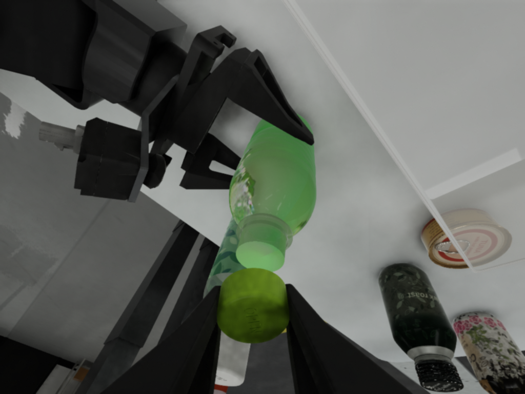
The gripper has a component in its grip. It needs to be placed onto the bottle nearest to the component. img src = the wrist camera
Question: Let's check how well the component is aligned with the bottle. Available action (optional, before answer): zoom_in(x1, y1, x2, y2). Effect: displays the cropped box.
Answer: zoom_in(180, 190, 320, 330)
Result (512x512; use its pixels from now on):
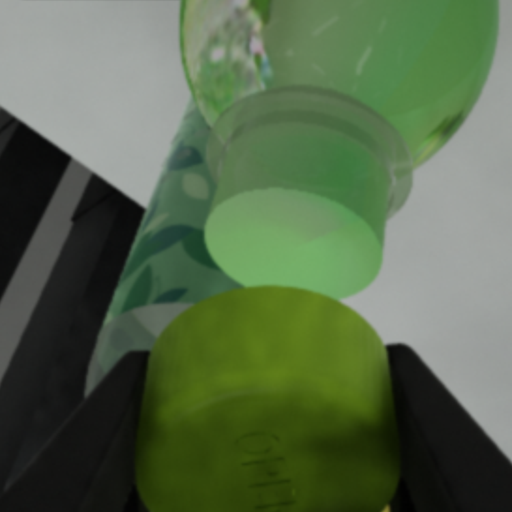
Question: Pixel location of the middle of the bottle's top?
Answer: [292, 249]
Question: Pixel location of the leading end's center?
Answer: [269, 380]
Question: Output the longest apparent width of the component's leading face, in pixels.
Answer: 244 px
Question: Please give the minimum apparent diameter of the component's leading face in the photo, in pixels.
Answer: 177 px
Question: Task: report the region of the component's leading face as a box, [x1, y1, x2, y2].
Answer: [146, 286, 390, 463]
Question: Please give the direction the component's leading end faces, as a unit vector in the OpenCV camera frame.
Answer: [-0.03, -0.42, 0.91]
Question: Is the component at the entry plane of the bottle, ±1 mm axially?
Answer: no
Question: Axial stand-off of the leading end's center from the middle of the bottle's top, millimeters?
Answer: 19.5 mm
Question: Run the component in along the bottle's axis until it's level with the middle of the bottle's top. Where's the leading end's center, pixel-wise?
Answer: [293, 251]
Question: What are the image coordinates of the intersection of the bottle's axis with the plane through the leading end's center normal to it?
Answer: [267, 378]
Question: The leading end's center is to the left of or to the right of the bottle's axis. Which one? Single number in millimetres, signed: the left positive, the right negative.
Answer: -0.2
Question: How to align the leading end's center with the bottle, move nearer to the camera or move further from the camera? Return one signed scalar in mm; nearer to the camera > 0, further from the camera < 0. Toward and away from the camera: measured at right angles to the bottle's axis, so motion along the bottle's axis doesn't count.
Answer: 0.3
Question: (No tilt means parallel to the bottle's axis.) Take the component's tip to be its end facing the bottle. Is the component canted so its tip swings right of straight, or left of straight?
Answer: Left
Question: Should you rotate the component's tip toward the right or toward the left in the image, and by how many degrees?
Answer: Toward the right, 8°
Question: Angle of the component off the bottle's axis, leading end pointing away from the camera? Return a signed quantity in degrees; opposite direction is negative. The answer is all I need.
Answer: 14
